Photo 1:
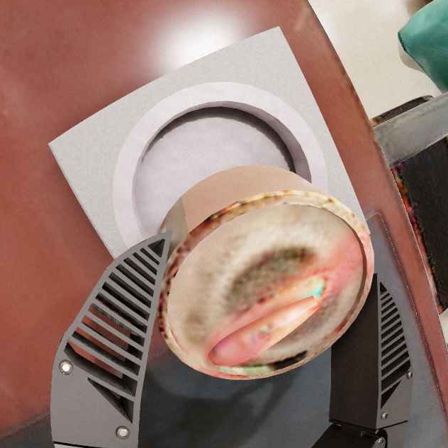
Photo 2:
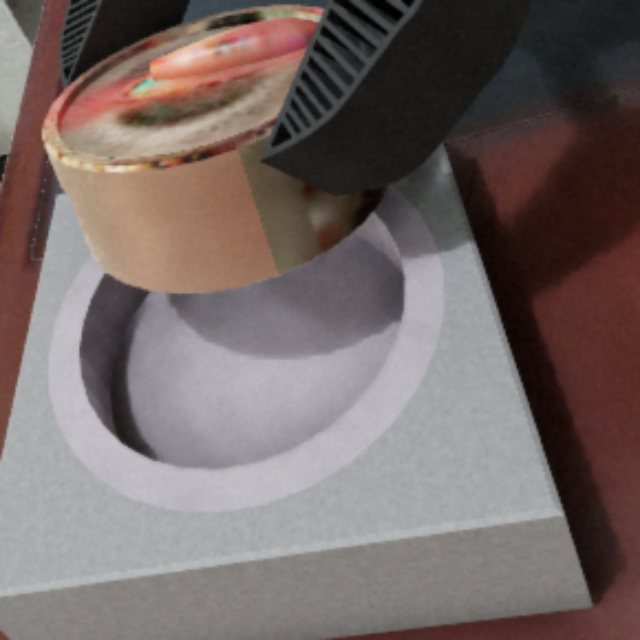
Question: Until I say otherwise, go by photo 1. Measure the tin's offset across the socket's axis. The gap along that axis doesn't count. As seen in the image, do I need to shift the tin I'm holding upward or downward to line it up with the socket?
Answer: upward
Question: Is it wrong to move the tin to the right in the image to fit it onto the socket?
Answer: Yes
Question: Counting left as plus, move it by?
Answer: 7.2 mm
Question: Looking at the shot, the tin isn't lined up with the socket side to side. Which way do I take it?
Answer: Left
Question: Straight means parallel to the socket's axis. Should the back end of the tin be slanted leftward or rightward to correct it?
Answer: It should be slanted leftward.
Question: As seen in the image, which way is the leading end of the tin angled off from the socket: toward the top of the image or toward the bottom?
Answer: top
